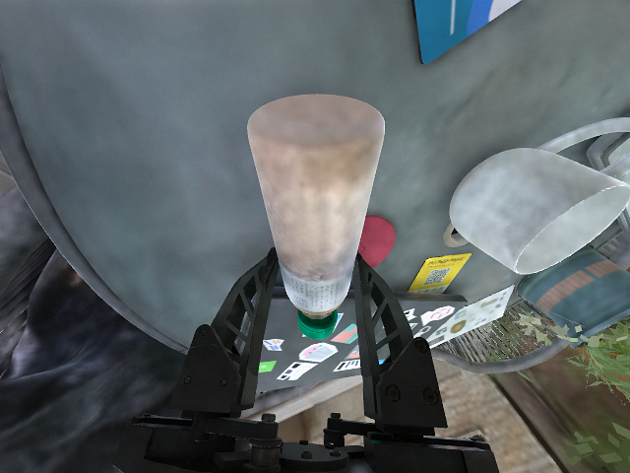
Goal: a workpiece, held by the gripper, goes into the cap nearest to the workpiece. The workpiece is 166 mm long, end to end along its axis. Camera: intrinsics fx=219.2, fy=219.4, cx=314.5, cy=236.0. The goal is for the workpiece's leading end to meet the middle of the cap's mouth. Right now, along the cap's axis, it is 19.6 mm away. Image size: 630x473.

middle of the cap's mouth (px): x=318, y=311
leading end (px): x=317, y=301
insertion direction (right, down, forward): [-0.10, 0.86, 0.50]
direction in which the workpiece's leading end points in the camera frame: [0.01, 0.65, 0.76]
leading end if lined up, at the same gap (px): x=320, y=298
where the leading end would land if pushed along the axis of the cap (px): x=314, y=315
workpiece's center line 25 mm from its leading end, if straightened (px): x=319, y=281

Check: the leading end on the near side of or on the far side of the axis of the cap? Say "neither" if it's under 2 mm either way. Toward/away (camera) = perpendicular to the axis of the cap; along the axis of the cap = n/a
near side

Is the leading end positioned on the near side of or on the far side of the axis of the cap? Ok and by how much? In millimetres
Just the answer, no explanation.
4.9 mm to the near side

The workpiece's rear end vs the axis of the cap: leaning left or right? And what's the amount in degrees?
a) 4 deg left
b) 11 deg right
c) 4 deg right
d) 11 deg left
a

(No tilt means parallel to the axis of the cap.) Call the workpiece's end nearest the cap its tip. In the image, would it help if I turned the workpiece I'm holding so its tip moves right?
No

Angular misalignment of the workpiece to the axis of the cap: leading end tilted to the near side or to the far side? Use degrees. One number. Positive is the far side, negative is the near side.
+20
